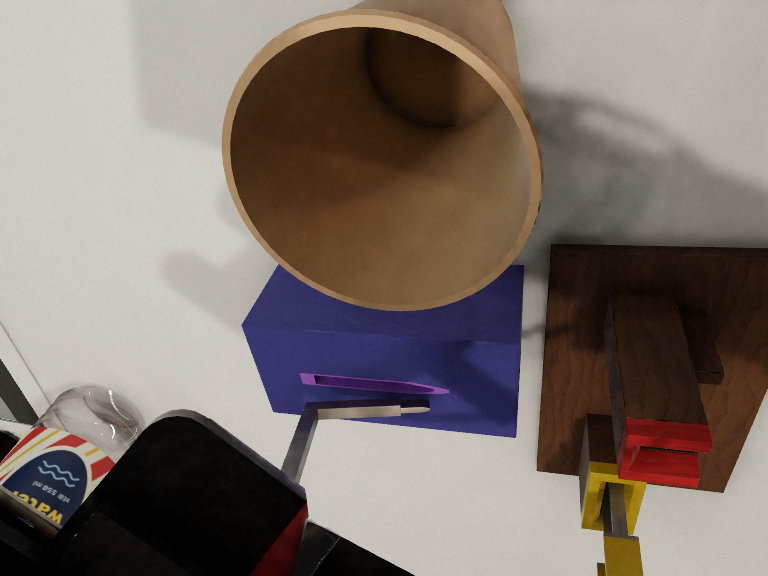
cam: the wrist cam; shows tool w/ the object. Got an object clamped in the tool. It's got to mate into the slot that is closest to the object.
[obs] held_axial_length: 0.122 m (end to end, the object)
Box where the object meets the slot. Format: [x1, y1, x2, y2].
[190, 226, 540, 576]
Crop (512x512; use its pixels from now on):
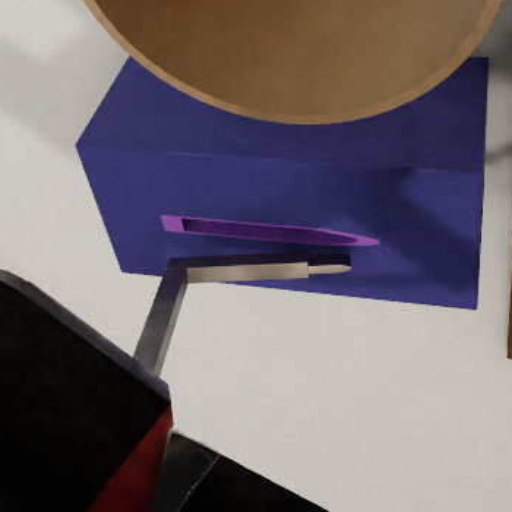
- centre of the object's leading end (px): (259, 261)
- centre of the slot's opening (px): (267, 232)
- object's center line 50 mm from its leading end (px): (246, 360)
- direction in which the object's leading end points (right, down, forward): [0.03, -0.25, 0.97]
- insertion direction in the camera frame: [0.22, -0.62, 0.75]
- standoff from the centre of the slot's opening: 0.7 cm
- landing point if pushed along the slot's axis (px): (265, 241)
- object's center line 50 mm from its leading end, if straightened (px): (208, 424)

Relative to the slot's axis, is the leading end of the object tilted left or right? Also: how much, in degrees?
left, 4 deg

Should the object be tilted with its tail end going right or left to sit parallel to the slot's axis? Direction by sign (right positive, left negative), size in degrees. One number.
-4

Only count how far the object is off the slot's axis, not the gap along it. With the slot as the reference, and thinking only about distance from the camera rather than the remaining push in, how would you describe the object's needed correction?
Closer to the camera

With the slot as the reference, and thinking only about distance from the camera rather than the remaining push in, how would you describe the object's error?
Further from the camera than the target

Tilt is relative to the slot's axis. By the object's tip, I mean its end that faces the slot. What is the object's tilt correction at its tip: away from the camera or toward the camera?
The tip needs 27° toward the camera.

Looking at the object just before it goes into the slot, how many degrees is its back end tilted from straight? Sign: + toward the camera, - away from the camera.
+27°
